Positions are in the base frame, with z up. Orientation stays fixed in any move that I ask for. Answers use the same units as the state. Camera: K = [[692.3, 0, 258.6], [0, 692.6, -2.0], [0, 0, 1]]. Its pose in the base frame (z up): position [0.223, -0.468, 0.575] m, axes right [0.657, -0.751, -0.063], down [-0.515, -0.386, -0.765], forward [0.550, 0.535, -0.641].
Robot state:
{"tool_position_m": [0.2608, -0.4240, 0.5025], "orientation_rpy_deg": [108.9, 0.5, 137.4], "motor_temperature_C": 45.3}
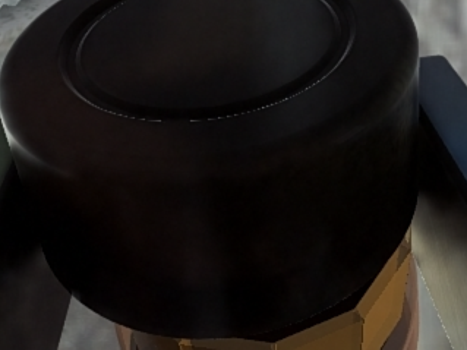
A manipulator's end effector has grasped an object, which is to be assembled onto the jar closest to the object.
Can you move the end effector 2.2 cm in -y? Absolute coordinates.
[0.2608, -0.4460, 0.5025]
